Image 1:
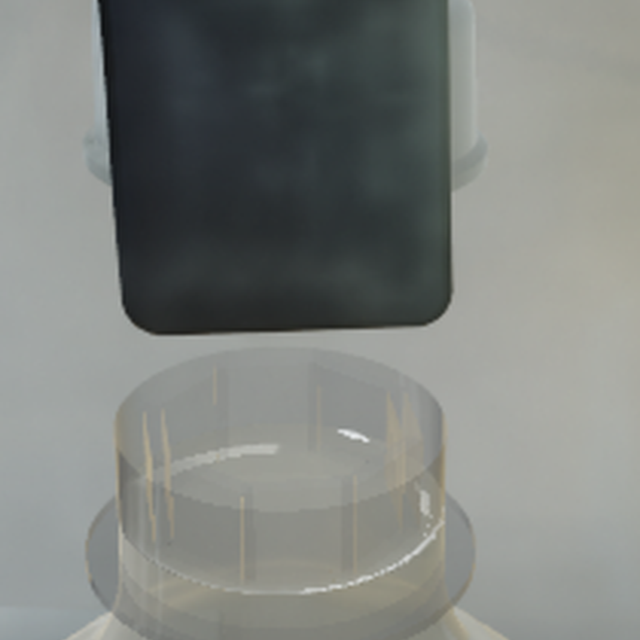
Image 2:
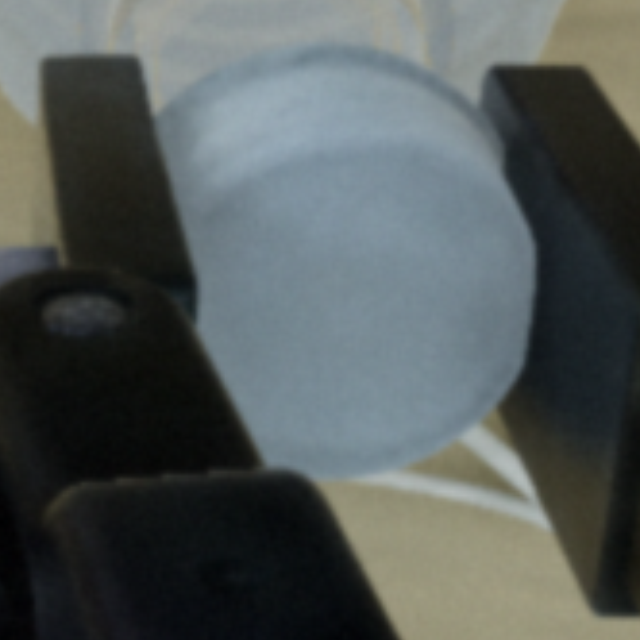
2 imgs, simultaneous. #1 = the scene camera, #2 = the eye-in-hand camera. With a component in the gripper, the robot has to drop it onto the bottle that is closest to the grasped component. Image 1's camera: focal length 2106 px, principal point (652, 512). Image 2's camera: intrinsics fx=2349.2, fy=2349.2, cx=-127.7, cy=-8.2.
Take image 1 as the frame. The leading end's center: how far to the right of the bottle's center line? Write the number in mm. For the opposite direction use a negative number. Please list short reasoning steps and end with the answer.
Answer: Leading end at (289, 157), bottle at (282, 420)
Gap along the axis ≈ 20.6 mm
Pushed straight on, it lands at (290, 404)
Its miss has a component of 8.5 px right
Scale that way ≈ 13.13 px/mm
Offset = 8.5 / 13.13 = 0.6 mm
So: +0.6
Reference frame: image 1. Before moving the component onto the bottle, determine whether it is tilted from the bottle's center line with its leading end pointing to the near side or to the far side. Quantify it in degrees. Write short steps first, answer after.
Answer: If it were straight, the component would be seen about 67° from end-on
It's seen about 74° from end-on
Its tail end leans 74 - 67 = 7° to the far side, so its leading end points to the near side
So: near side, 7 deg
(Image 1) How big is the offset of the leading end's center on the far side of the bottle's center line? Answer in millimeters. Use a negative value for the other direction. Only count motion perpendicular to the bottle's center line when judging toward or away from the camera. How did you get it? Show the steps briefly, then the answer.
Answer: Image 1: leading end at (289, 157), bottle at (282, 420)
Image 2: leading end at (310, 229), bottle at (268, 94)
Let g be the gap along the axis, d the offset away from image 1's camera, and s the offset to the right in image 1
s ≈ 0.6 mm
In image 1 it looks 19.0 mm out along the axis: 0.87 g + 0.5 d = 19.0
In image 2 it looks 2.3 mm across the axis (right is positive): 0.99 d - 0.14 s = 2.3
Solving: g = 20.5 mm, d = 2.4 mm
So: +2.4
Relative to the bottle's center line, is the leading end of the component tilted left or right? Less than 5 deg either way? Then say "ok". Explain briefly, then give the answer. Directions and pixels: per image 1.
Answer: Leading end at (289, 157)
10 mm back along its center line: (285, 19)
If it were straight, that would be at (288, 24)
The difference has a component of 2.1 px left
At about 14.43 px/mm, that's 2.1 / 14.43 = 0.1 mm
Its tail end leans asin(0.1 / 10) = 1° that way, so its leading end points right
So: ok
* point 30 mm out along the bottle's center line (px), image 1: (278, 44)
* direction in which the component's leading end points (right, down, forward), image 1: [-0.05, 0.90, 0.42]
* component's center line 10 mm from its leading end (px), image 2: (336, 300)
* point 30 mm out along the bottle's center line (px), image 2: (281, 286)
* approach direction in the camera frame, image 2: [0.13, -0.38, 0.91]
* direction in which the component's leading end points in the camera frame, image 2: [0.00, -0.38, 0.93]
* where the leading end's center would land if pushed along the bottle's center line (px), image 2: (298, 104)
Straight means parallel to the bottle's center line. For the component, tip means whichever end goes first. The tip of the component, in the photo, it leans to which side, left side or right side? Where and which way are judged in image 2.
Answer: left
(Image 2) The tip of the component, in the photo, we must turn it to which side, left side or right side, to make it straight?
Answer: right
